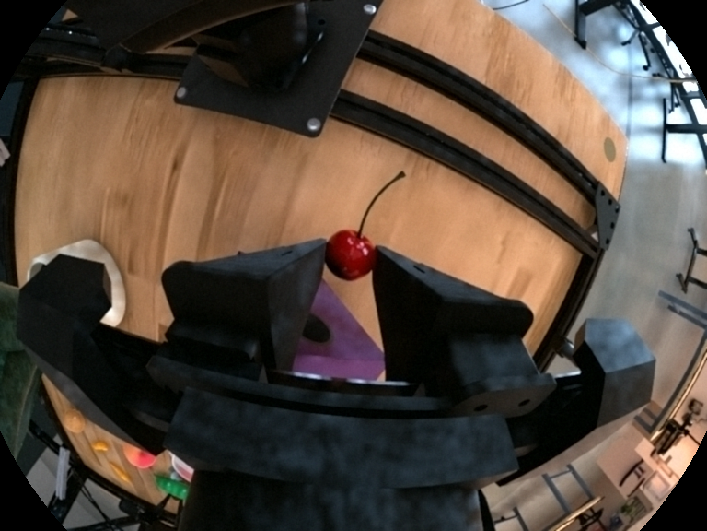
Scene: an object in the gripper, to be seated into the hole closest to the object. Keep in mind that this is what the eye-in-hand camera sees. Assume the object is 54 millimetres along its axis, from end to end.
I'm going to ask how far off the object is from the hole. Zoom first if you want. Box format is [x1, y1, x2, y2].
[160, 150, 480, 470]
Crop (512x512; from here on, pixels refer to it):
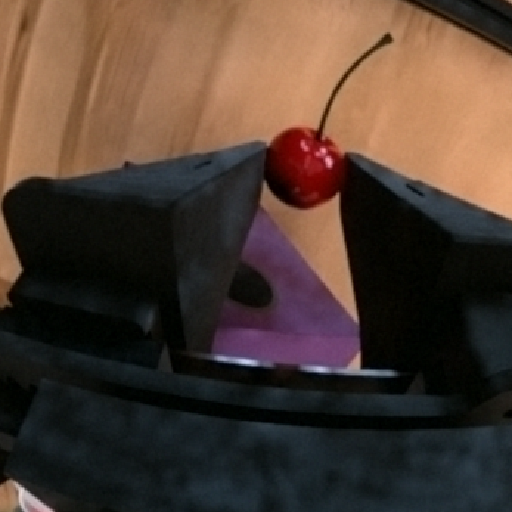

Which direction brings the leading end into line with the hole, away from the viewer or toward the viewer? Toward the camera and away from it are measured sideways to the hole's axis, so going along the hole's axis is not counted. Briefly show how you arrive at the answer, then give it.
Leading end at (287, 198), hole at (239, 280)
Gap along the axis ≈ 31.7 mm
Pushed straight in, it lands at (238, 283)
Its miss has a component of 3.2 px toward the viewer
Scale that way ≈ 1.46 px/mm
Offset = 3.2 / 1.46 = 2.2 mm
So: away

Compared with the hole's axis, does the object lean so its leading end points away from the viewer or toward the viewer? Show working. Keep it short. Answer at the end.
If it were straight, the object would be seen about 75° from end-on
It's seen about 66° from end-on
Its back end leans 75 - 66 = 9° toward the viewer, so its leading end points away from the viewer
So: away

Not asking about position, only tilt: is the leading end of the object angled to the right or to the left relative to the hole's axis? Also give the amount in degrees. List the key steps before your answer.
Leading end at (287, 198)
50 mm back along its center line: (374, 42)
If it were straight, that would be at (376, 45)
The difference has a component of 2.8 px to the left
At about 3.75 px/mm, that's 2.8 / 3.75 = 0.7 mm
Its back end leans asin(0.7 / 50) = 1° that way, so its leading end points to the right
So: right, 1°

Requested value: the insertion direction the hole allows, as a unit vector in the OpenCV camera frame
[-0.50, 0.84, 0.20]

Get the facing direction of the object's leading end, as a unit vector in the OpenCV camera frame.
[-0.47, 0.81, 0.35]
